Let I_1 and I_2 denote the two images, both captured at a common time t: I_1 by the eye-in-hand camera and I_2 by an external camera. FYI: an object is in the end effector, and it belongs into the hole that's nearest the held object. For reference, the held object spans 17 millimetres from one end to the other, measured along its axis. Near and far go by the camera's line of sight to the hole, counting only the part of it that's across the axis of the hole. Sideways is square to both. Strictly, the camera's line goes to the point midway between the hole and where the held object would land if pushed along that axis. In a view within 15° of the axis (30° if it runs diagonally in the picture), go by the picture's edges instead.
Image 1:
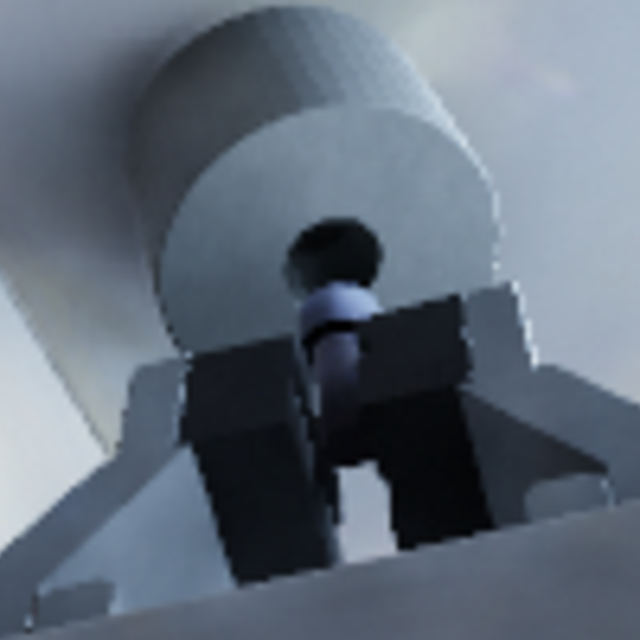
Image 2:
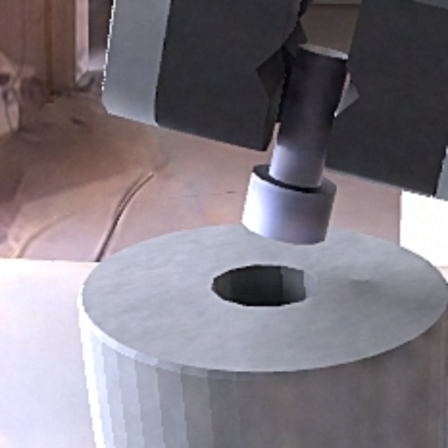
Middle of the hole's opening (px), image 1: (333,263)
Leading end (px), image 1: (338,318)
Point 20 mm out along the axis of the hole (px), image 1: (390,384)
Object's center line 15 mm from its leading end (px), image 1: (348,431)
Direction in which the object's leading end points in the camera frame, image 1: [-0.04, -0.45, 0.89]
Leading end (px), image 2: (283,227)
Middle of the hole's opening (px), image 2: (264,284)
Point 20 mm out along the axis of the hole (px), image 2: (261,67)
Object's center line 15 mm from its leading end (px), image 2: (319,71)
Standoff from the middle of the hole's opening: 4.6 mm
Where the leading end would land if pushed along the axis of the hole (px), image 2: (284,273)
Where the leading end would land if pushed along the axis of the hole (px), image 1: (327,292)
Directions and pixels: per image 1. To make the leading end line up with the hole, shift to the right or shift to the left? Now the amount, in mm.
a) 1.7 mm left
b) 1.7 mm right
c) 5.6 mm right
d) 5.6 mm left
b
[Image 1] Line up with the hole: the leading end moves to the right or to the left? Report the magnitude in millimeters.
Right, 1.7 mm
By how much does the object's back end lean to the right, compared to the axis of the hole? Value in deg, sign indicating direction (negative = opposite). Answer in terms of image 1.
-12.4
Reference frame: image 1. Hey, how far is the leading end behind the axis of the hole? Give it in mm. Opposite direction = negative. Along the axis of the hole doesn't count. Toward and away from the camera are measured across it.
2.7
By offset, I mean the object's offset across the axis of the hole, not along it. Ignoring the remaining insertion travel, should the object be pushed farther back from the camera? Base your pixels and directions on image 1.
No.
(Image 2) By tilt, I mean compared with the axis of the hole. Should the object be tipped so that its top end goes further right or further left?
left
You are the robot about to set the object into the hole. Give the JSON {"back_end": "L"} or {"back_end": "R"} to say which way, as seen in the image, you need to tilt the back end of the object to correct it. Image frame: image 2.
{"back_end": "L"}
